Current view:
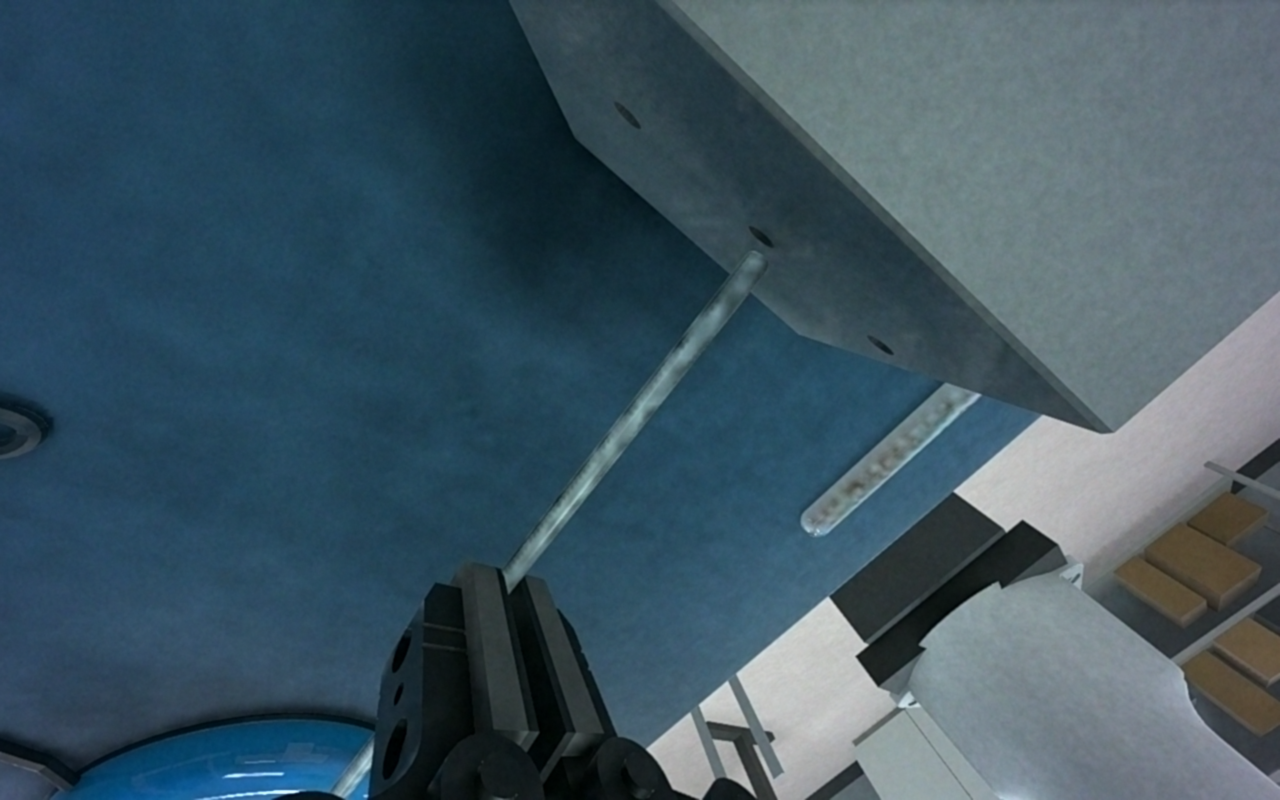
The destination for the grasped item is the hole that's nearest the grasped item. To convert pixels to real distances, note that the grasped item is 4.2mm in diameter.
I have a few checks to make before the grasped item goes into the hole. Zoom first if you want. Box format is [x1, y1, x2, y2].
[640, 190, 860, 410]
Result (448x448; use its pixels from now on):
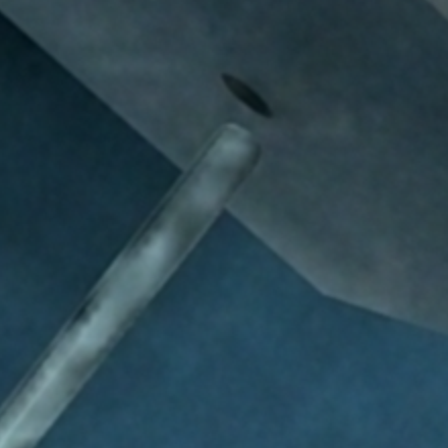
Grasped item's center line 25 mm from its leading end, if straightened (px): x=46, y=373
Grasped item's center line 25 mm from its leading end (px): x=54, y=379
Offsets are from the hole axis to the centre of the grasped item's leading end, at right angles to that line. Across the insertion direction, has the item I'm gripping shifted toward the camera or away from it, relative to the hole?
It has shifted toward the camera.
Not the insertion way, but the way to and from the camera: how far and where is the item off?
2.8 mm too close to the camera
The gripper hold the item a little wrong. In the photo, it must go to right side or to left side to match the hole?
Left side
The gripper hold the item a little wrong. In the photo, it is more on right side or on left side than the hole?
Right side
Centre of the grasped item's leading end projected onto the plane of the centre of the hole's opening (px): x=271, y=105
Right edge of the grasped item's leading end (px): x=268, y=151
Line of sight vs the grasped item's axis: 79°
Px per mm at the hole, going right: 12.2
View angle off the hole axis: 77°
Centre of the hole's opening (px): x=247, y=96
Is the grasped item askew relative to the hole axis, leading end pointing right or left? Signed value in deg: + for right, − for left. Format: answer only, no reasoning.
-2
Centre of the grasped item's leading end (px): x=247, y=134
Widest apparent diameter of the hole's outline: 68 px
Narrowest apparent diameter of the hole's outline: 17 px
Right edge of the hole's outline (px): x=273, y=118
